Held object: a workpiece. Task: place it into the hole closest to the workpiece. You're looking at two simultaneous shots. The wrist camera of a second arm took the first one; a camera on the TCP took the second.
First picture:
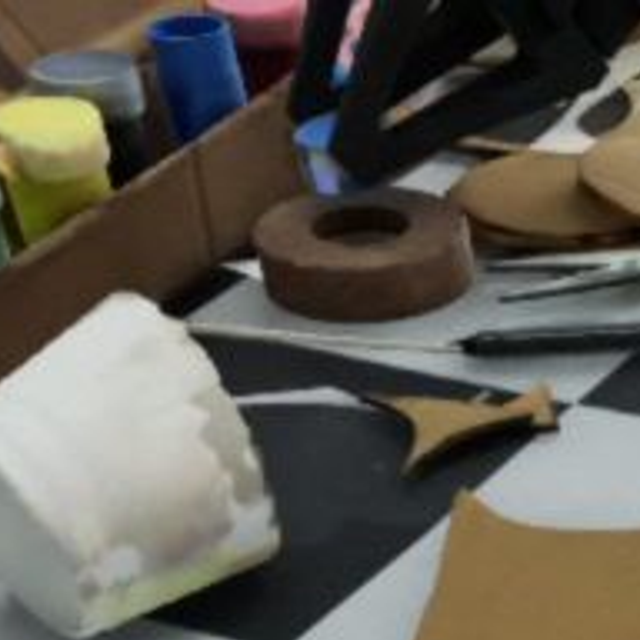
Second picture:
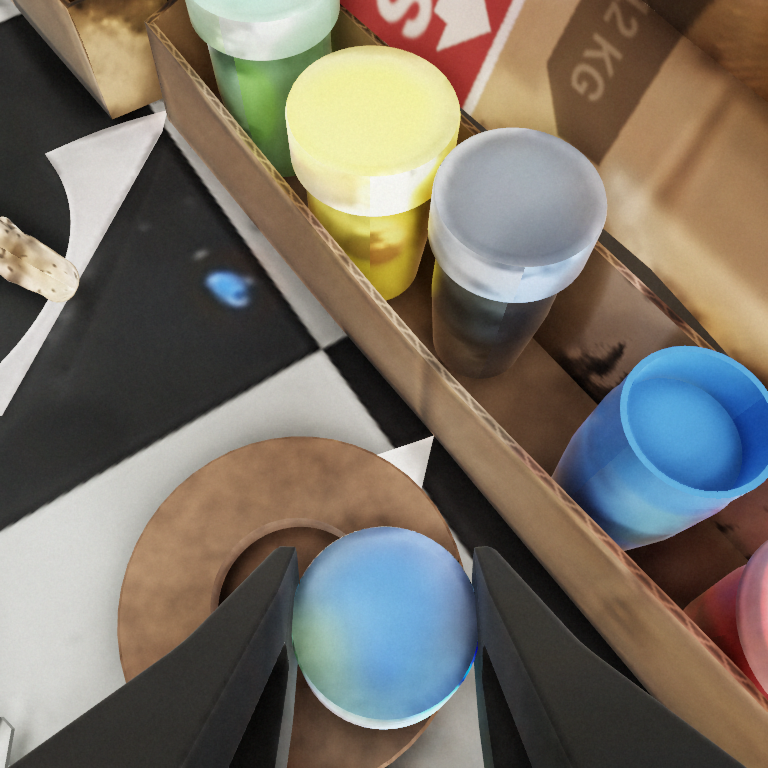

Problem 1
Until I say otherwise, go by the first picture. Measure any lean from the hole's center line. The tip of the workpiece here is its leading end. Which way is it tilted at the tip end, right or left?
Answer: right

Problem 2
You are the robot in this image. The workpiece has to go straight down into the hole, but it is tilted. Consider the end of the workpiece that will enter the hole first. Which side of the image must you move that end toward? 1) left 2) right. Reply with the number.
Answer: 1

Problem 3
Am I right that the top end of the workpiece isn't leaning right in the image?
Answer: Yes

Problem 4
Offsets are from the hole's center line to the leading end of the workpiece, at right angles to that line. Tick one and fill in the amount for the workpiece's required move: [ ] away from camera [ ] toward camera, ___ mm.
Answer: Toward camera, 16.8 mm
